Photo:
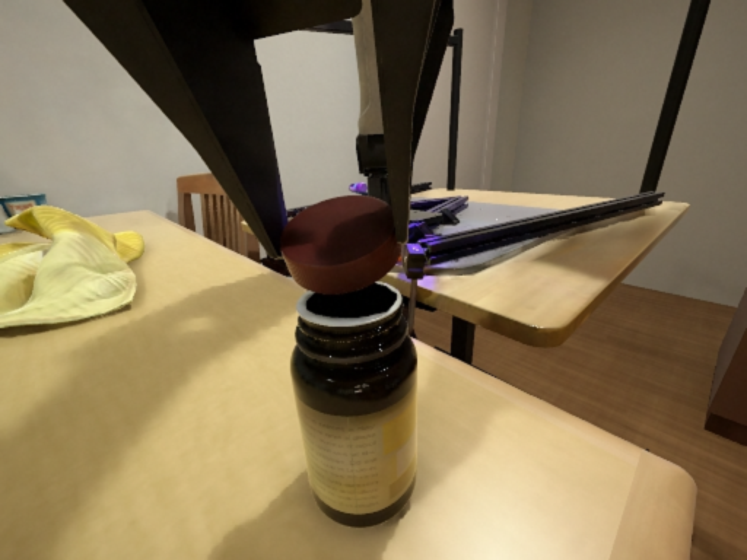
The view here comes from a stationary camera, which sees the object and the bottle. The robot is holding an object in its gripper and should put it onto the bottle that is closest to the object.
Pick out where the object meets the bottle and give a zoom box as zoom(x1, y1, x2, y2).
zoom(270, 180, 450, 360)
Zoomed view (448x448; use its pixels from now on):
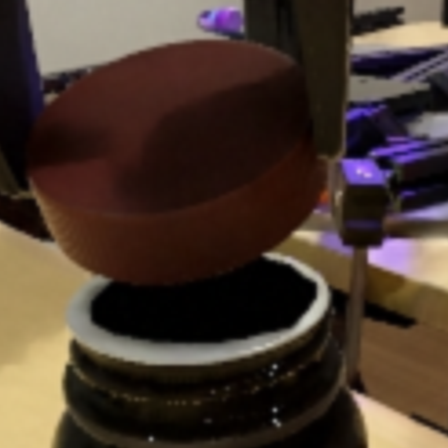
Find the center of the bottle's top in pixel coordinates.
[198, 294]
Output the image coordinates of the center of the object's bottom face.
[187, 181]
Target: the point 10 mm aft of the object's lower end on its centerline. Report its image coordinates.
[170, 124]
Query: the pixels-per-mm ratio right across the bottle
7.2
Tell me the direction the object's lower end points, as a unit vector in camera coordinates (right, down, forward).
[0.17, 0.70, 0.69]
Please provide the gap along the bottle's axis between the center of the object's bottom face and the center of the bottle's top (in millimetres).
13.7 mm
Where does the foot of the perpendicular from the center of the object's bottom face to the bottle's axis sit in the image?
[191, 201]
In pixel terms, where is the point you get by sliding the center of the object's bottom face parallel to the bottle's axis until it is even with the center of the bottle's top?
[194, 267]
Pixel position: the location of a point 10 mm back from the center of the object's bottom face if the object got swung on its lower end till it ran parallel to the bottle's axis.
[181, 112]
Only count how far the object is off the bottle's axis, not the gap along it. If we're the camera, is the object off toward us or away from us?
away from us
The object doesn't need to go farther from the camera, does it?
No, it doesn't.
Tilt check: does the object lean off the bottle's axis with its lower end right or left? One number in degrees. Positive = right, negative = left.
+9.5
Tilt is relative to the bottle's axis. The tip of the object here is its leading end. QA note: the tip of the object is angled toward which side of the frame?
Right
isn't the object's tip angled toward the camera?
no
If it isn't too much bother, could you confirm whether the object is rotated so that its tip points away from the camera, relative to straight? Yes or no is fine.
Yes
